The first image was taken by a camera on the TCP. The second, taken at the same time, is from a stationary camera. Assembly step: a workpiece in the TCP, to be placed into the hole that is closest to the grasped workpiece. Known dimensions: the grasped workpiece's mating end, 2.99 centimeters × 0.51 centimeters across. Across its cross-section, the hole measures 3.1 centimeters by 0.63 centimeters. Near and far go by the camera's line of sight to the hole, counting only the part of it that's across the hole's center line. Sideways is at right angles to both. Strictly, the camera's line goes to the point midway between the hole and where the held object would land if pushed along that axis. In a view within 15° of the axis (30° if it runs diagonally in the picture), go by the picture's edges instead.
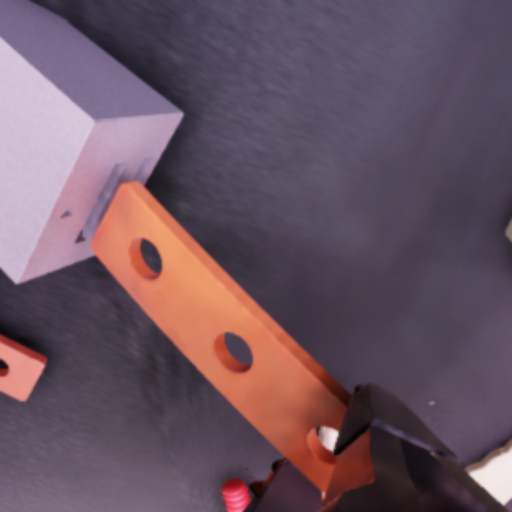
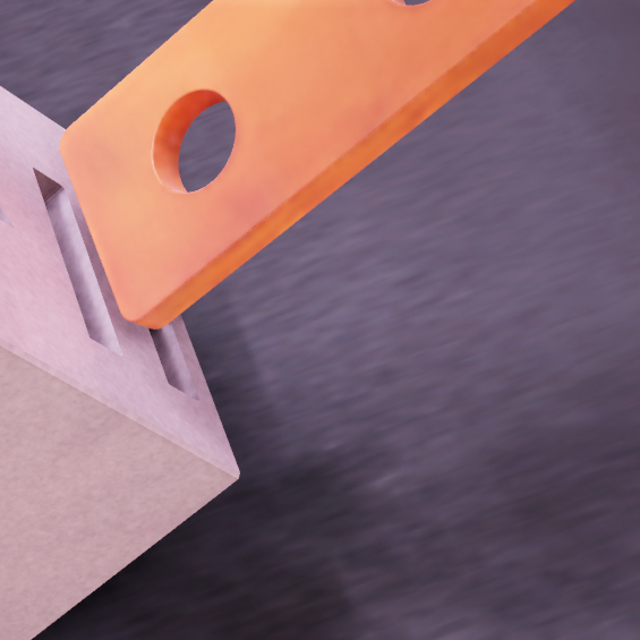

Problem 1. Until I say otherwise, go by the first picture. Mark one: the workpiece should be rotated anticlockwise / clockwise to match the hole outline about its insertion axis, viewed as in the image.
clockwise
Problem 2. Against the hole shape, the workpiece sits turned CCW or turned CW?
CCW
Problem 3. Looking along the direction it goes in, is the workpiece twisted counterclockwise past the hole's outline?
Yes.
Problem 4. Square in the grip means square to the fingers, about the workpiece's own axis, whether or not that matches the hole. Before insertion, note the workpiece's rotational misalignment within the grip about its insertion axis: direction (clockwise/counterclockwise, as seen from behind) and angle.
Counterclockwise, 10°
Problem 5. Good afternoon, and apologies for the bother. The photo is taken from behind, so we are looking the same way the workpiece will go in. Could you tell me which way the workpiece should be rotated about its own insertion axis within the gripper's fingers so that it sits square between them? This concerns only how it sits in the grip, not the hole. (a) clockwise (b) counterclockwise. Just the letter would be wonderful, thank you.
a
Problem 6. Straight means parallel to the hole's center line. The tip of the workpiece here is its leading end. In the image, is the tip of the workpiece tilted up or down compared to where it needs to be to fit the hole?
up
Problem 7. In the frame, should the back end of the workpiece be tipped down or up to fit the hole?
up
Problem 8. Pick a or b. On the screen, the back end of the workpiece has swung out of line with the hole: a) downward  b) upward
a
